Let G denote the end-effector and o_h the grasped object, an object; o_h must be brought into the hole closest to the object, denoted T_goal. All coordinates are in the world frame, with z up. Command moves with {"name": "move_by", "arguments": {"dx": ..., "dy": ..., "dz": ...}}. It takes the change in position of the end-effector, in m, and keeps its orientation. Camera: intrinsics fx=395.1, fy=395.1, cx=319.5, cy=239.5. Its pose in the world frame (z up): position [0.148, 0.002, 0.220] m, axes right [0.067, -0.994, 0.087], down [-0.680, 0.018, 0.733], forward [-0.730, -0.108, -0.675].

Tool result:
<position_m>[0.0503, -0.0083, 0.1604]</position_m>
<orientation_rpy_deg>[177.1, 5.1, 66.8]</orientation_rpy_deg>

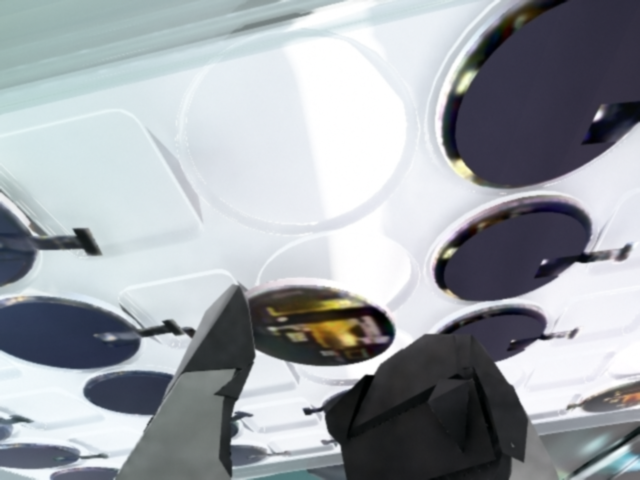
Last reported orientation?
[177.1, 5.1, 66.8]
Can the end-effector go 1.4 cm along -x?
{"name": "move_by", "arguments": {"dx": -0.0140, "dy": 0.0000, "dz": 0.0000}}
